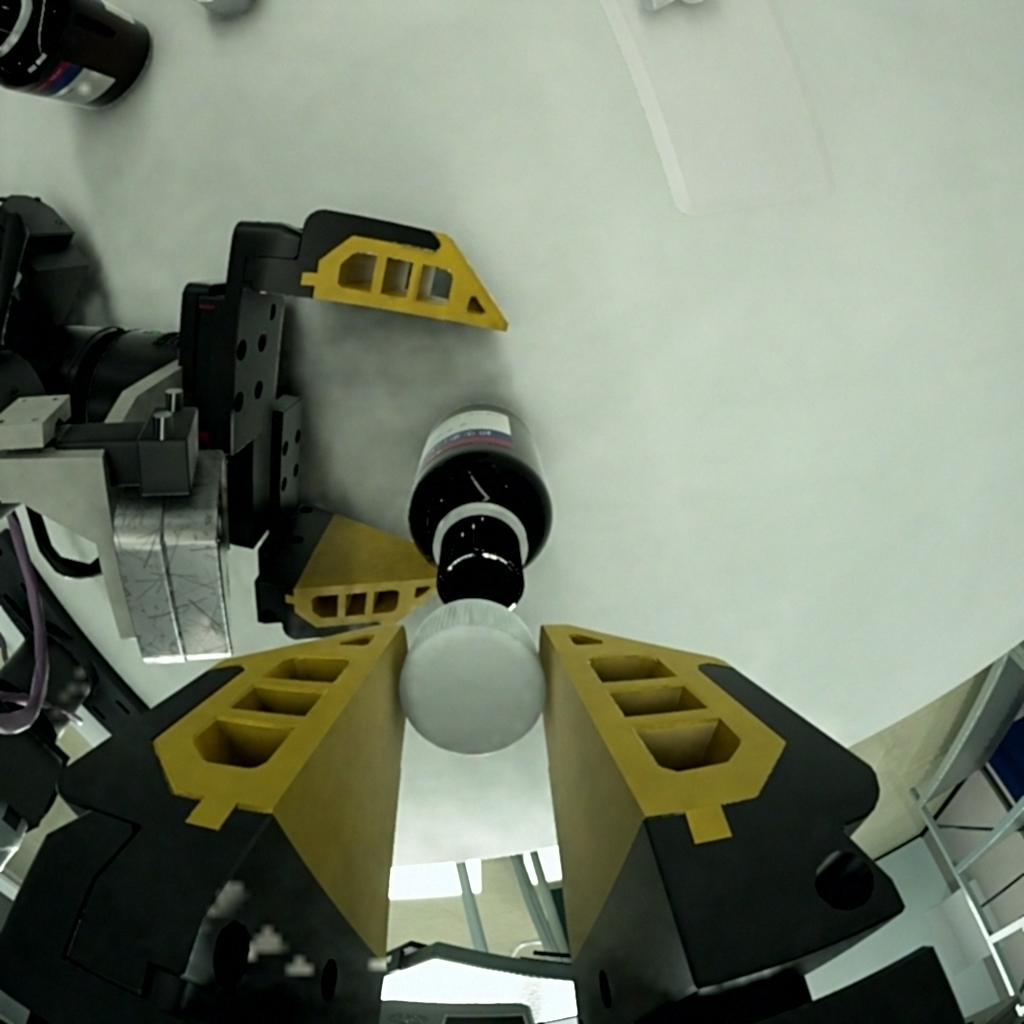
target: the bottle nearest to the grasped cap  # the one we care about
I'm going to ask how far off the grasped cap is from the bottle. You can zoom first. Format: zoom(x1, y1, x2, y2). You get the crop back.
zoom(270, 450, 620, 800)
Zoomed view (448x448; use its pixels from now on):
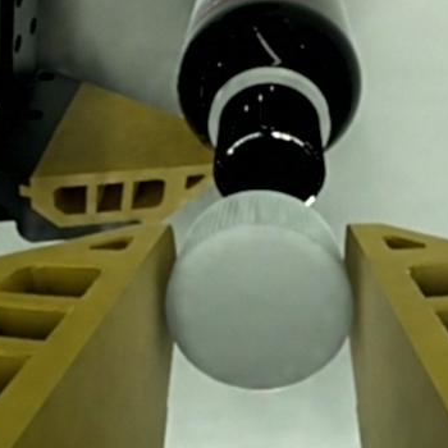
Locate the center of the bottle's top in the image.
[269, 174]
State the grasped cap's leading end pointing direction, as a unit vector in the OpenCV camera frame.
[-0.06, -0.06, 1.00]
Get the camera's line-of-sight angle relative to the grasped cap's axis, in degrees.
20 deg
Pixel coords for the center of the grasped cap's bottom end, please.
[260, 268]
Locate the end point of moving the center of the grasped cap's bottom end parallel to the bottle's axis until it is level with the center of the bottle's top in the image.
[261, 173]
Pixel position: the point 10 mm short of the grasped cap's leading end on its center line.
[259, 289]
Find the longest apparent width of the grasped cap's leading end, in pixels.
161 px
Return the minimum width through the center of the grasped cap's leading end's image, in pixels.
148 px
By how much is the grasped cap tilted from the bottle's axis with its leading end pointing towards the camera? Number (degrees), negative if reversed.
-24
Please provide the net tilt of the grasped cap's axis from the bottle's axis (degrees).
24 deg
